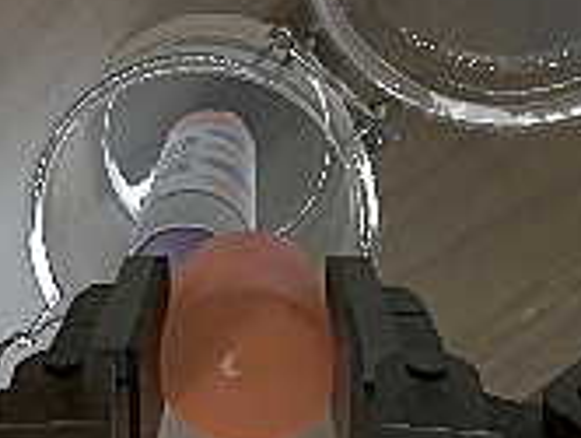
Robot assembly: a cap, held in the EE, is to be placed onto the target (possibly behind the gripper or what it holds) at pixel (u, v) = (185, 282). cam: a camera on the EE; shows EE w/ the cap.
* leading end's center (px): (248, 303)
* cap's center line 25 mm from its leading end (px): (246, 373)
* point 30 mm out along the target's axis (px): (171, 353)
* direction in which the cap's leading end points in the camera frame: [0.05, -0.25, 0.97]
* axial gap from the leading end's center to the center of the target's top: 18.8 mm
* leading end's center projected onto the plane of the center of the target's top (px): (249, 263)
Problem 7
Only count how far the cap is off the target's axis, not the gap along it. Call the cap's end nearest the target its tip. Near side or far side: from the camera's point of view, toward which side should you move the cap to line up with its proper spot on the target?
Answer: Far side
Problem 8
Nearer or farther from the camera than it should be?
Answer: nearer
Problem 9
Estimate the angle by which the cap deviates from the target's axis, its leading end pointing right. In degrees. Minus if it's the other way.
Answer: 0
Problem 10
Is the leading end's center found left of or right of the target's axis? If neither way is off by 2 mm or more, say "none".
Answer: right
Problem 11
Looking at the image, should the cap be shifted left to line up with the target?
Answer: Yes
